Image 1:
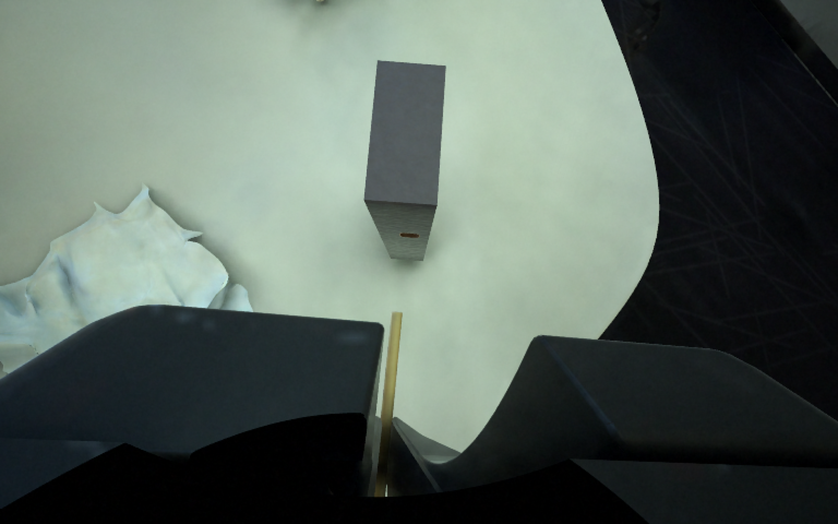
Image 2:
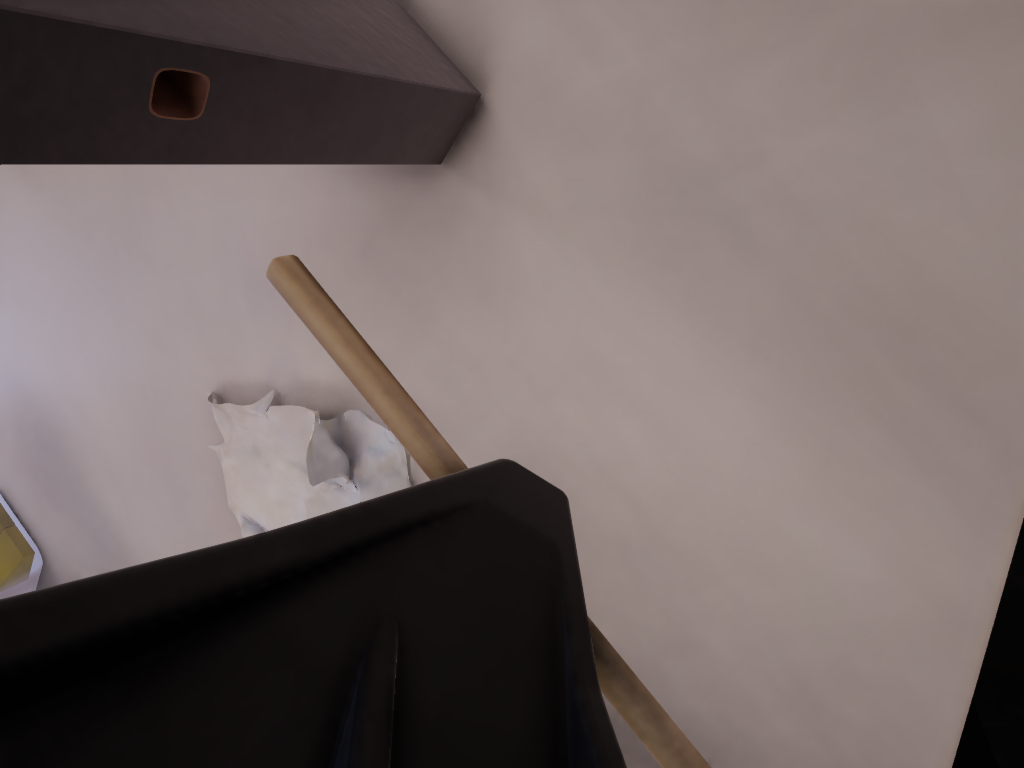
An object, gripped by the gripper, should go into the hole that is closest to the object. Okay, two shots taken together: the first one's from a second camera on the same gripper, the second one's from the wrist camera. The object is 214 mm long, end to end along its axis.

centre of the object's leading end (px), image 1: (397, 311)
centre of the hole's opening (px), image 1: (409, 235)
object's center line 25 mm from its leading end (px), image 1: (390, 379)
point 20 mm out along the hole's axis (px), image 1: (406, 284)
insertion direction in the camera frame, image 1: [0.07, -0.99, 0.14]
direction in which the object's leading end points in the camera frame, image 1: [0.09, -0.99, 0.12]
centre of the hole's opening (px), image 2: (180, 95)
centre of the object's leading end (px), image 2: (280, 265)
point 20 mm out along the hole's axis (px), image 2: (259, 193)
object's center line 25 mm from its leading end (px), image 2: (391, 402)
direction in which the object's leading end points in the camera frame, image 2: [-0.64, -0.77, 0.07]
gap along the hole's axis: 31 mm
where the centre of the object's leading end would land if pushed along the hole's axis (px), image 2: (155, 108)
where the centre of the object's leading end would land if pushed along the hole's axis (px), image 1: (403, 233)
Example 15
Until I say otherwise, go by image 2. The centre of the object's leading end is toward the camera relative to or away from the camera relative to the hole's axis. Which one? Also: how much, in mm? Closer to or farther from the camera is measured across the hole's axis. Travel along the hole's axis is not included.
0 mm
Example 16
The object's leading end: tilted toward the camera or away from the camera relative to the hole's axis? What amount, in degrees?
2° toward
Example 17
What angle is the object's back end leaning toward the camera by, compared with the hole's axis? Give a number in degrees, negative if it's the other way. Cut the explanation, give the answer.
-2
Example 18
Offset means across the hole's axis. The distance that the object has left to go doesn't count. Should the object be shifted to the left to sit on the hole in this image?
No
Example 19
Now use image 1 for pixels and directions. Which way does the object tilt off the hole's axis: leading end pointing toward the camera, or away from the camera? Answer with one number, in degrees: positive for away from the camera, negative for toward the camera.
-1
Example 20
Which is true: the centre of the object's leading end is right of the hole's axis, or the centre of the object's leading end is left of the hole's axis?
left
